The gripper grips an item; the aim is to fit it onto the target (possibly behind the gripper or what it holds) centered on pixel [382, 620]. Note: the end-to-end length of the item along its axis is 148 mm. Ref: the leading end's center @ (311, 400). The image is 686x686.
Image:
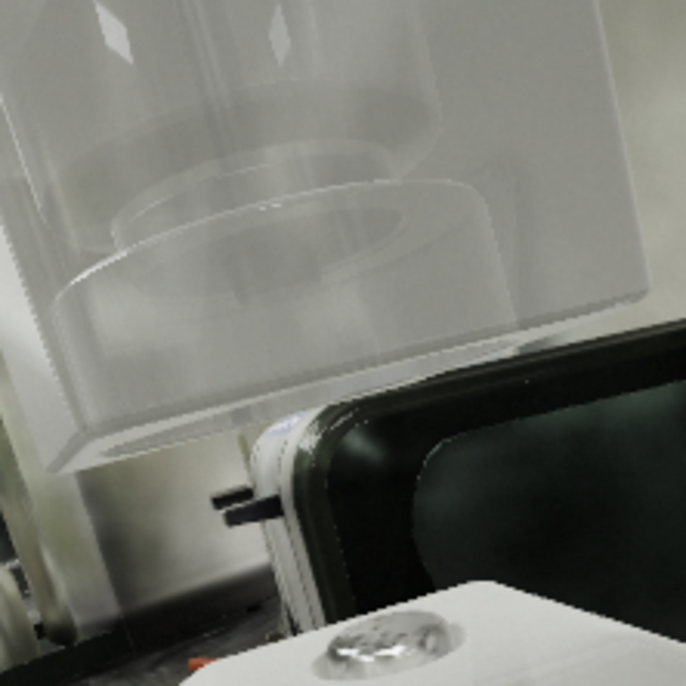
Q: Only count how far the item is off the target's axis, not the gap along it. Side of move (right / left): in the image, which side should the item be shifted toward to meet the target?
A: Right

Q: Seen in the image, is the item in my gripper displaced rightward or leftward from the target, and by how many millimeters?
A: Leftward, 1.6 mm

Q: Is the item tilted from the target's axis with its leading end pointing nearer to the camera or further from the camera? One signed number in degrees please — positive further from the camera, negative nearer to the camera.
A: -1

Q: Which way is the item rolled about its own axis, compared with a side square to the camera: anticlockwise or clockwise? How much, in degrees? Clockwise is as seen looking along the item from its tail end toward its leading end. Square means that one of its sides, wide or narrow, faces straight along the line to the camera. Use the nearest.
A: 22° anticlockwise

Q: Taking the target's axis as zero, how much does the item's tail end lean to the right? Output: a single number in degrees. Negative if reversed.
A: -2

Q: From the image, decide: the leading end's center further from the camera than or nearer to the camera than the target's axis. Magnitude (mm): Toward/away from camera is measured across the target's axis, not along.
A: 1.8 mm further

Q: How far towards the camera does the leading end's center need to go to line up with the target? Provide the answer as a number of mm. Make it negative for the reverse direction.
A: 1.8
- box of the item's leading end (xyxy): [45, 293, 673, 479]
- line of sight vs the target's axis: 76°
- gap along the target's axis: 22.3 mm
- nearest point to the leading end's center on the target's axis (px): (327, 396)
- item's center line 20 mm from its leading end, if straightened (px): (255, 178)
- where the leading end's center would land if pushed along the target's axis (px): (366, 620)
